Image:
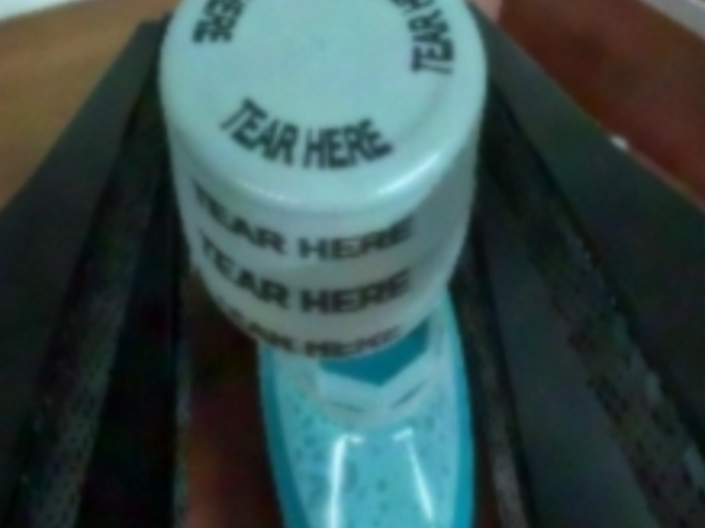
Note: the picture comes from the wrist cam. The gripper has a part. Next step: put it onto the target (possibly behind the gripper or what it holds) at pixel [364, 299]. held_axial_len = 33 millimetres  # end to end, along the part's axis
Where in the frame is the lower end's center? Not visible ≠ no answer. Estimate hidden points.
(325, 209)

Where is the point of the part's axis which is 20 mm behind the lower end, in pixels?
(322, 116)

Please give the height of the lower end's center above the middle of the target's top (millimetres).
47.5 mm

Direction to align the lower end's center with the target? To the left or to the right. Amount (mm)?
Right, 6.1 mm

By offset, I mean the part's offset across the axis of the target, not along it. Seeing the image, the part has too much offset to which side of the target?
The left

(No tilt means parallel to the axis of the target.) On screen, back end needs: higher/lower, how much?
Lower, 5°

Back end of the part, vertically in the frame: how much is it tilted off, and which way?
5°, up

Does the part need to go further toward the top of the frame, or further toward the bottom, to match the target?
Further toward the top

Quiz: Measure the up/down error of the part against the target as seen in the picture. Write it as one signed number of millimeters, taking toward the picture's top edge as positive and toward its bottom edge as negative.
-3.8 mm
